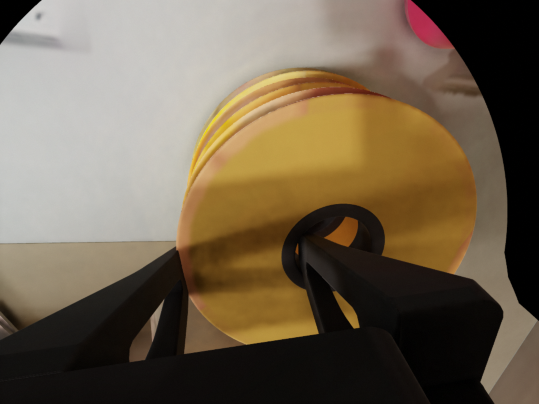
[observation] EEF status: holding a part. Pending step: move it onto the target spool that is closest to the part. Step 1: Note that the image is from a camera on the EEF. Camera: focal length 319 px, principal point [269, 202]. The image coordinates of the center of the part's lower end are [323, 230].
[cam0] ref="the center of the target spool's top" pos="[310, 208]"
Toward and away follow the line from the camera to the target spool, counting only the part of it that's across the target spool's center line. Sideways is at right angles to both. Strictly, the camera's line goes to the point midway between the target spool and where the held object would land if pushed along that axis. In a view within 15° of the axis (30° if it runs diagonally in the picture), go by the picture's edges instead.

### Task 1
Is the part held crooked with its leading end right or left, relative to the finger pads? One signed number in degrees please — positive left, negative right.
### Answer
2
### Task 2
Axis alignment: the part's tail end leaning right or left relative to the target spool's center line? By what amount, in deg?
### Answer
2° left
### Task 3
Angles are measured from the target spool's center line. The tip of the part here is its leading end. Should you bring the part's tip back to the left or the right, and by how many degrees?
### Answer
The left, 2°
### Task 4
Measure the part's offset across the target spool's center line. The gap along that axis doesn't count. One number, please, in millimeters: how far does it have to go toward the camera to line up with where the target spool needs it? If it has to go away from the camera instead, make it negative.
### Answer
-2 mm
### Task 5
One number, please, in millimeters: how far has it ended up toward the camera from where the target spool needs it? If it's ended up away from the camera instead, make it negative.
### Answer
+2 mm
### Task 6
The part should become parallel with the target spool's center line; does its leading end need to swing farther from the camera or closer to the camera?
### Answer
closer
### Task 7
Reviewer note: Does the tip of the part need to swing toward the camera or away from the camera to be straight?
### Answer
The tip needs to swing 2° toward the camera.
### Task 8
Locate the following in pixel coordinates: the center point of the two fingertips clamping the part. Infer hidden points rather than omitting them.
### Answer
[243, 250]
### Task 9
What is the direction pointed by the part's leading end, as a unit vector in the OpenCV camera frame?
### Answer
[-0.15, -0.45, 0.88]
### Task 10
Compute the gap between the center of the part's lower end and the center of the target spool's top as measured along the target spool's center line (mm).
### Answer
23
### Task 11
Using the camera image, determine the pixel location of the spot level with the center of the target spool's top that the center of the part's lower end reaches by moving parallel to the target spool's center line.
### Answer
[307, 206]
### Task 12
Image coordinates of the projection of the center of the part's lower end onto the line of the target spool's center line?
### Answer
[326, 232]
